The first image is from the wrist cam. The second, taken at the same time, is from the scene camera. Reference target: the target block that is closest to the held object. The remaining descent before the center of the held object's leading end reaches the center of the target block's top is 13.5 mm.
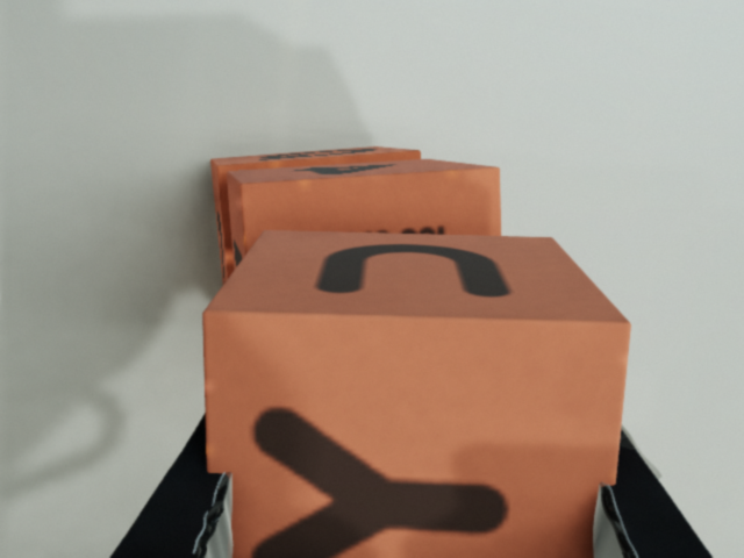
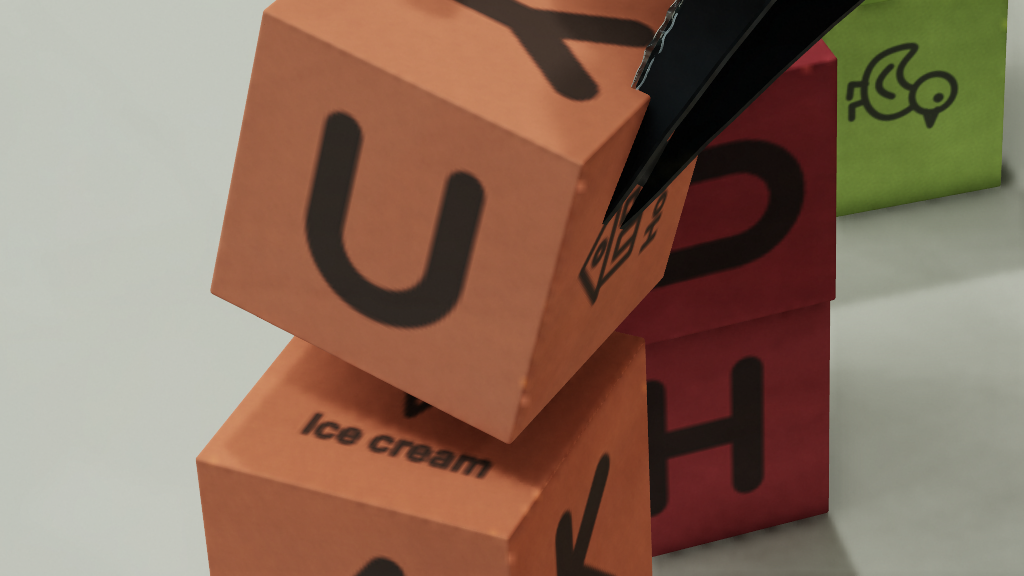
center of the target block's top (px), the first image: (380, 305)
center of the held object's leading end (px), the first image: (403, 370)
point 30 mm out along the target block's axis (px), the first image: (423, 343)
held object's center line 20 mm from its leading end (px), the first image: (405, 415)
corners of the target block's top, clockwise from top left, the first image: (238, 182), (502, 165), (507, 415), (258, 446)
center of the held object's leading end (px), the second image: (441, 285)
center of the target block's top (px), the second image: (423, 396)
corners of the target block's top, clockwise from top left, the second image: (346, 266), (648, 336), (509, 540), (191, 458)
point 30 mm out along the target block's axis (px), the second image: (411, 227)
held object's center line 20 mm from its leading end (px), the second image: (467, 176)
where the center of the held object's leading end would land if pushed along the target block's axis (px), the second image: (446, 359)
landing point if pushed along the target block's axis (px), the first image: (386, 351)
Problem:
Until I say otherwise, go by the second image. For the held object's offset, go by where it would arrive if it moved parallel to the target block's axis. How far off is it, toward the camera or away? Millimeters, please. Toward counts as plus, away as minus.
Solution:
-8.3 mm
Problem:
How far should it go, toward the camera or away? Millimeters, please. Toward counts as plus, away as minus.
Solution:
+8.3 mm
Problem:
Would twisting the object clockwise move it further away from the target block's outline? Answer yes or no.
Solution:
Yes
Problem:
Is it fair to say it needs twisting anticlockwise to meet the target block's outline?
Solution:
Yes
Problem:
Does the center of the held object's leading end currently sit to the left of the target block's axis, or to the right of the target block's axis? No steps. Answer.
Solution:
right
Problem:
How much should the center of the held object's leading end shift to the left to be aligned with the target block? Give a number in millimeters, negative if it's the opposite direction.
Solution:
+3.6
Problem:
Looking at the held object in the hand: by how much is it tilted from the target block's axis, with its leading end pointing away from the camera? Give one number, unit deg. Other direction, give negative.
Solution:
+3
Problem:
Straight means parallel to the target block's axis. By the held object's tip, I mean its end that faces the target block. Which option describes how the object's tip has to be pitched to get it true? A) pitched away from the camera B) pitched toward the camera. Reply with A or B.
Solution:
B
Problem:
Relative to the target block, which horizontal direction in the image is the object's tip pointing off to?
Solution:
Left
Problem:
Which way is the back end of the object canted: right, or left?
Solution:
It's canted right.
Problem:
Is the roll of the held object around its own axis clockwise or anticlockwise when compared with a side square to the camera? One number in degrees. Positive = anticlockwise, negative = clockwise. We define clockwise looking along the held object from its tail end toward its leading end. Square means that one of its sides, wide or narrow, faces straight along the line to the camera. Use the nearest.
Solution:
-21
